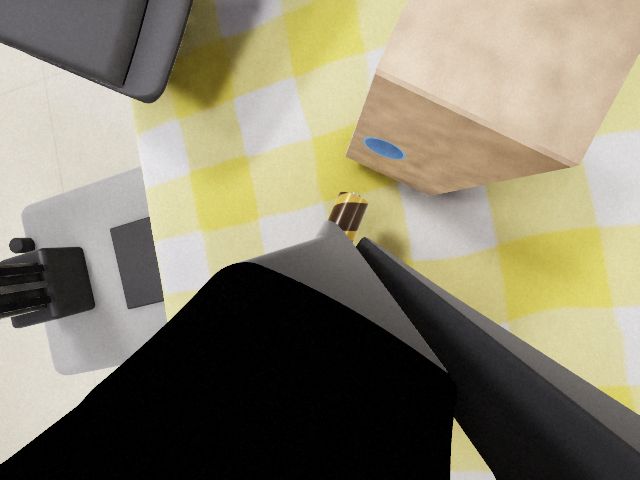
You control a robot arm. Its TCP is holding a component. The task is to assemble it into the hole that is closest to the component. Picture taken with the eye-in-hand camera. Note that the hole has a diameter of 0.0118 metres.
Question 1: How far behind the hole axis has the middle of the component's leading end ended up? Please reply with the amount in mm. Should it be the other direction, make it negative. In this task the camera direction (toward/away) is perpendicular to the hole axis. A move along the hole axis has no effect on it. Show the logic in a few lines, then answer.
Leading end at (355, 194), hole at (383, 148)
Gap along the axis ≈ 14.3 mm
Pushed straight in, it lands at (374, 153)
Its miss has a component of 8.4 px away from the viewer
Scale that way ≈ 1.05 px/mm
Offset = 8.4 / 1.05 = 8.0 mm
Answer: 8.0

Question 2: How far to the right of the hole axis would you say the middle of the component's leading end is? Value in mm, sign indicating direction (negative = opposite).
-2.0

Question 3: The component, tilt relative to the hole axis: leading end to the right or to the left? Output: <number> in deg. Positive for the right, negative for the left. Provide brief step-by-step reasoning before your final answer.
Leading end at (355, 194)
10 mm back along its center line: (343, 222)
If it were straight, that would be at (342, 222)
The difference has a component of 1.3 px to the right
At about 3.05 px/mm, that's 1.3 / 3.05 = 0.4 mm
Its tail end leans asin(0.4 / 10) = 2° that way, so its leading end points to the left
Answer: -2

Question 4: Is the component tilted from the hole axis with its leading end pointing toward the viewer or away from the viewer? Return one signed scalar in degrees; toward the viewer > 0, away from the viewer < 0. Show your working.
If it were straight, the component would be seen about 83° from end-on
It's seen about 73° from end-on
Its tail end leans 83 - 73 = 10° toward the viewer, so its leading end points away from the viewer
Answer: -10

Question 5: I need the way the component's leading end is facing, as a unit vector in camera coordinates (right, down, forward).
[0.38, -0.92, 0.08]

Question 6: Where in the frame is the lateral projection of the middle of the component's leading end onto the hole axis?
(362, 194)
